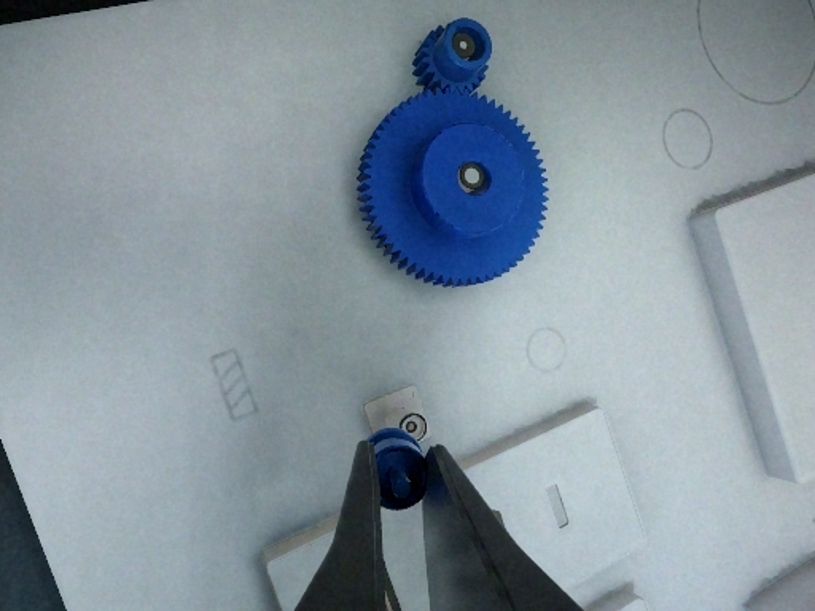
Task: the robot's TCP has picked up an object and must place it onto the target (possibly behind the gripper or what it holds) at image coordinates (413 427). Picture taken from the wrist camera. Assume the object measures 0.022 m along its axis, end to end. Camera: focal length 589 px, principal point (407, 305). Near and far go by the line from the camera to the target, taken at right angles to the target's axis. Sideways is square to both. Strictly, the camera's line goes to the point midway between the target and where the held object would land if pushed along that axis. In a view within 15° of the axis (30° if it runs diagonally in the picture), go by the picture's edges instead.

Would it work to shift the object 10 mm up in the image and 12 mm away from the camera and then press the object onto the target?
Not yet. Tilt the object's rear end 8 degrees up in the image and 7 degrees away from the camera, pivoting on its leading end. Then make that move, and slide it straight on.
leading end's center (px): (390, 458)
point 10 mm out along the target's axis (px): (425, 433)
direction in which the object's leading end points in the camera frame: [-0.13, 0.00, 0.99]
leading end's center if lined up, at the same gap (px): (452, 446)
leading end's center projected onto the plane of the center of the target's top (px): (361, 437)
